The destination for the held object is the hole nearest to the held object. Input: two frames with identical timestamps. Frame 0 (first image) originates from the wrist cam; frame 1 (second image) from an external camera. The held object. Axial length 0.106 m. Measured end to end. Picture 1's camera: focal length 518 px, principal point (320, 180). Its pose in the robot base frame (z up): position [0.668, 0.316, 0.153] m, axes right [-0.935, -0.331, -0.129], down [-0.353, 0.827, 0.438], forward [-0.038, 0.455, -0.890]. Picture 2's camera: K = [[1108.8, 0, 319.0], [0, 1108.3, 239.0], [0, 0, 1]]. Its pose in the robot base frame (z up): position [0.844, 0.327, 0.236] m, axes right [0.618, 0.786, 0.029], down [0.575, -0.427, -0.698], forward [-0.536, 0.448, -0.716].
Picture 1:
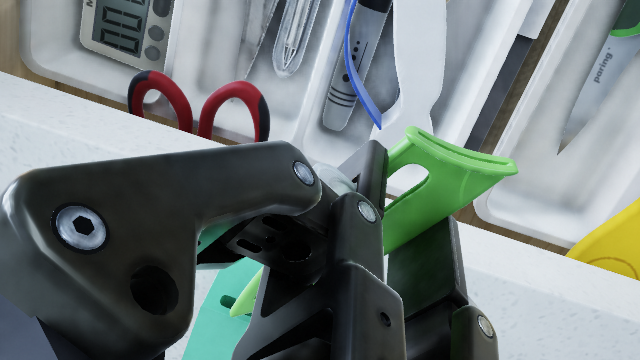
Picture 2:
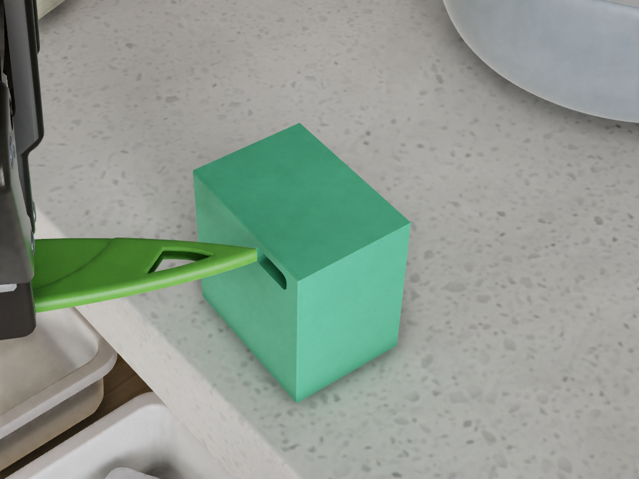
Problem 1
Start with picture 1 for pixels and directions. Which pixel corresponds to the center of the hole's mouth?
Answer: (240, 306)

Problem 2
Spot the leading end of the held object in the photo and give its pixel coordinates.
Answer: (232, 312)

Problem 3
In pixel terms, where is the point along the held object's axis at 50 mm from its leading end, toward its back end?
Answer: (340, 243)

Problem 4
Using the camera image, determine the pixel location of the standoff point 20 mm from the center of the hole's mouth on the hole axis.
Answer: (256, 266)

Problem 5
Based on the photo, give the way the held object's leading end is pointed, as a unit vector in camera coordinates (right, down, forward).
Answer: [-0.74, 0.53, 0.40]

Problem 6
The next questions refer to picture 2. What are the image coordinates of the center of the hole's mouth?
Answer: (270, 268)

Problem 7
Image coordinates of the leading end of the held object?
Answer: (256, 254)

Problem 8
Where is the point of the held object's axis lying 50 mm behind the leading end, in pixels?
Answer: (70, 268)

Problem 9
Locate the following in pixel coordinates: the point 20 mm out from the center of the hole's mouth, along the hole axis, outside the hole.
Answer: (210, 298)

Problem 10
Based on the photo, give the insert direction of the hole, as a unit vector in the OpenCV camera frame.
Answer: [0.81, -0.41, 0.43]

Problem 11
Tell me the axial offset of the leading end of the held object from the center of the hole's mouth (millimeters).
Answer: 6 mm

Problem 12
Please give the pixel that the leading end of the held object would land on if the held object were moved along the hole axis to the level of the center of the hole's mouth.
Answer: (274, 246)

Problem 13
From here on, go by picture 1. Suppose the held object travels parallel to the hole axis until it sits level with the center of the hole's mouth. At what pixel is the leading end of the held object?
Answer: (227, 324)

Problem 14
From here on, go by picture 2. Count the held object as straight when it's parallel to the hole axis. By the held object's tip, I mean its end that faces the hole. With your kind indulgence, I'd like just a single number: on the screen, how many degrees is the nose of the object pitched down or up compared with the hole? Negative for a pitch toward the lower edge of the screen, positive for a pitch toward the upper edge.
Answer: -22.4°

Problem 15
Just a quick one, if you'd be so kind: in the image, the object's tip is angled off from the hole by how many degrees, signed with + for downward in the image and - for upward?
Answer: +22.4°

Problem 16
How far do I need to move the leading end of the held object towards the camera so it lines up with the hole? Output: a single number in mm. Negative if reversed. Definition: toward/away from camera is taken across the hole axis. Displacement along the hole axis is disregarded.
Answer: -9

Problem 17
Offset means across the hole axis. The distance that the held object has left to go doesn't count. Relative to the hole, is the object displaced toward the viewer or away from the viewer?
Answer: Toward the viewer

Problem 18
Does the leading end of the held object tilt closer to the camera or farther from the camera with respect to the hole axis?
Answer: Closer

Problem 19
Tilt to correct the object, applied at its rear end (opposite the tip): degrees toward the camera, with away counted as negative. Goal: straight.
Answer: 16.5°
